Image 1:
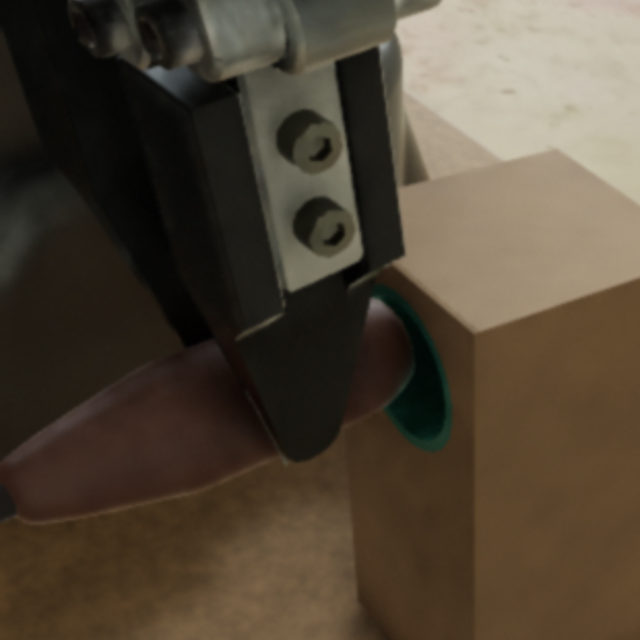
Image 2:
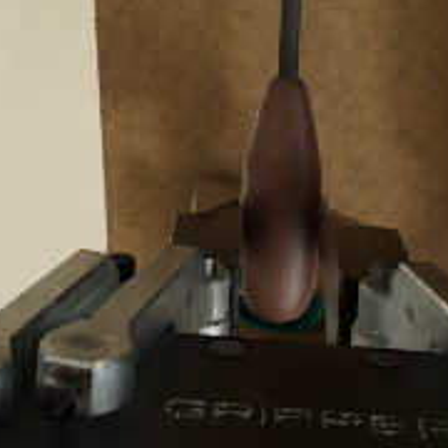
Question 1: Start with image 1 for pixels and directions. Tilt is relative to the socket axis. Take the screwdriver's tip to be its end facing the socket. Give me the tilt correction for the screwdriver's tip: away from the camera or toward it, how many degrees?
Toward the camera, 3°
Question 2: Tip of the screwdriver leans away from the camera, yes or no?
Yes
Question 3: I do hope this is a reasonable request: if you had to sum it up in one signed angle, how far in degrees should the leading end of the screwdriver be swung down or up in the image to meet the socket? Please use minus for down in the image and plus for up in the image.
-4°
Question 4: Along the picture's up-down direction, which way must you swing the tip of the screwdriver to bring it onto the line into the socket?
Downward
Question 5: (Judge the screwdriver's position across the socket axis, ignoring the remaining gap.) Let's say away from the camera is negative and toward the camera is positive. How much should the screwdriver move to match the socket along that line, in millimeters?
-4.0 mm
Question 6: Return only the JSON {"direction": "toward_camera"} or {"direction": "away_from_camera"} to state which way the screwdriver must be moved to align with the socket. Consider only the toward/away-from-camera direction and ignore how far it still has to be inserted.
{"direction": "away_from_camera"}
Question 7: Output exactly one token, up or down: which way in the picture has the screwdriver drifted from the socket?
up
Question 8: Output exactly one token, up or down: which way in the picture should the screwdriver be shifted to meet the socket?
down
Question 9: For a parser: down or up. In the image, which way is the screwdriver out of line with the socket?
up
